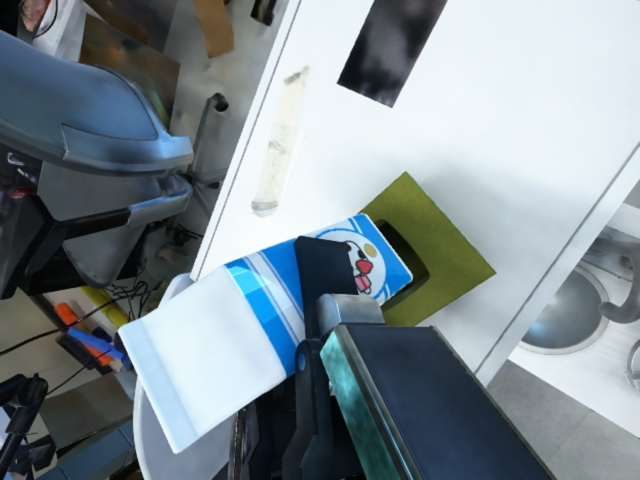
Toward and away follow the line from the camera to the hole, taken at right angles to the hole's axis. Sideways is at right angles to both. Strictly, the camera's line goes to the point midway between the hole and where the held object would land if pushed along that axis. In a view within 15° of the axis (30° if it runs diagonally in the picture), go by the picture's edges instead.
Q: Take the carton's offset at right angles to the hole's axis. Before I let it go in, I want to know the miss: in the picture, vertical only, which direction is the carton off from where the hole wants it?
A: Up

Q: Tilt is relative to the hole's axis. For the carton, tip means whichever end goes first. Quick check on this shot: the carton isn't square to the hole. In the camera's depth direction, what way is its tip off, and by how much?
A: Toward the camera, 25°

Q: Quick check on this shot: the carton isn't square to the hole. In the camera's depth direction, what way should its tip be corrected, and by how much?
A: Away from the camera, 25°

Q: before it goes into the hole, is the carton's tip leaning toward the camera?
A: yes
